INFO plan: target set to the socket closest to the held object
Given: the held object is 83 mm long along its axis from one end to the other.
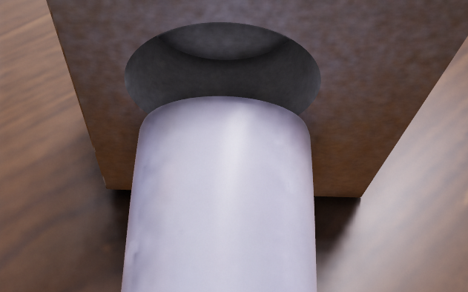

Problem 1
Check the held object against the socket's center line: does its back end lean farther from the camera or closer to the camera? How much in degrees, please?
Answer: 7° farther
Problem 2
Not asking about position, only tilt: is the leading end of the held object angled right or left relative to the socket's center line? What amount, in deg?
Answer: 1° right
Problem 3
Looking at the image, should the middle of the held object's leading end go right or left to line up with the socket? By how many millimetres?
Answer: 0.5 mm left
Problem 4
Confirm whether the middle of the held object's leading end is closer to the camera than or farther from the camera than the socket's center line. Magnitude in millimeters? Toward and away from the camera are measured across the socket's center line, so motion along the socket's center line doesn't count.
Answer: 10.7 mm farther
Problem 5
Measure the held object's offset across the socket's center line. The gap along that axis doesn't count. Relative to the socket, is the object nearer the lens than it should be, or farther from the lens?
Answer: Farther
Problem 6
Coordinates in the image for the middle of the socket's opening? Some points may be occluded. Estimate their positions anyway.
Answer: [223, 86]
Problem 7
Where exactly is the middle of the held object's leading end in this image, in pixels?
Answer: [225, 131]
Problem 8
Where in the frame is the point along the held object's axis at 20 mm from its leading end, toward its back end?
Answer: [222, 223]
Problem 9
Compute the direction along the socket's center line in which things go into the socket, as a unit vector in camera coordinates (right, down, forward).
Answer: [-0.01, -0.84, 0.54]
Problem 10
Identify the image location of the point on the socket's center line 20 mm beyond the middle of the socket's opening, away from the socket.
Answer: [221, 176]
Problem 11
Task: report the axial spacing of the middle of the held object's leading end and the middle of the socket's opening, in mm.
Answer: 3.0
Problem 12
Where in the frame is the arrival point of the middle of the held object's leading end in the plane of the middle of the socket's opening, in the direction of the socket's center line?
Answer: [225, 119]
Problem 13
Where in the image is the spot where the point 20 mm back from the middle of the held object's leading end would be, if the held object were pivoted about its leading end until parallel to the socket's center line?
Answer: [224, 219]
